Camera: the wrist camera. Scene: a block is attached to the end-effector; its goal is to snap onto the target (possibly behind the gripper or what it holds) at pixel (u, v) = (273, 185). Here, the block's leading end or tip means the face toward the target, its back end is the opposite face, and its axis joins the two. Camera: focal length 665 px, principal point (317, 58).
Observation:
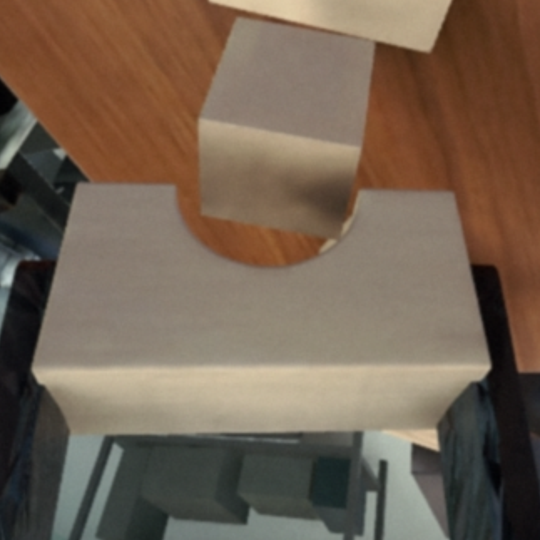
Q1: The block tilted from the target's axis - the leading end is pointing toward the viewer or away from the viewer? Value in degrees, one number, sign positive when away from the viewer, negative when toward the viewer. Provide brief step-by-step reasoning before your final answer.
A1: If it were straight, the block would be seen about 58° from end-on
It's seen about 61° from end-on
Its back end leans 61 - 58 = 3° away from the viewer, so its leading end points toward the viewer
So: -3
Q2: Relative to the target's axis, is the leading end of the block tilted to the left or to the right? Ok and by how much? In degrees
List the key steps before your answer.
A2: Leading end at (266, 230)
20 mm back along its center line: (264, 345)
If it were straight, that would be at (240, 340)
The difference has a component of 25.0 px to the right
At about 6.44 px/mm, that's 25.0 / 6.44 = 3.9 mm
Its back end leans asin(3.9 / 20) = 11° that way, so its leading end points to the left
So: 11° left
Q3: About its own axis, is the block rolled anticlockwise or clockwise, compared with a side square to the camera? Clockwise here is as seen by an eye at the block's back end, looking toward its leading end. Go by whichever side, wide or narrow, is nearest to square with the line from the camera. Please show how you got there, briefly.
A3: Across its leading end, its midline runs from (88, 227) to (434, 232)
Square to the camera, that would run from (89, 230) to (436, 229)
So it's rolled about 2° clockwise
So: Clockwise
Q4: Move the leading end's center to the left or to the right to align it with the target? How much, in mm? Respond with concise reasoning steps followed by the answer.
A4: Leading end at (266, 230), target at (273, 185)
Gap along the axis ≈ 9.6 mm
Pushed straight on, it lands at (276, 185)
Its miss has a component of 2.8 px to the right
Scale that way ≈ 5.34 px/mm
Offset = 2.8 / 5.34 = 0.5 mm
So: 0.5 mm left
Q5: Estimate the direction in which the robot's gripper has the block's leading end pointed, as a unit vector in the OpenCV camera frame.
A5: [-0.04, -0.72, 0.69]
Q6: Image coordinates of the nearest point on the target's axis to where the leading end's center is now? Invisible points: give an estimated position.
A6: (263, 229)
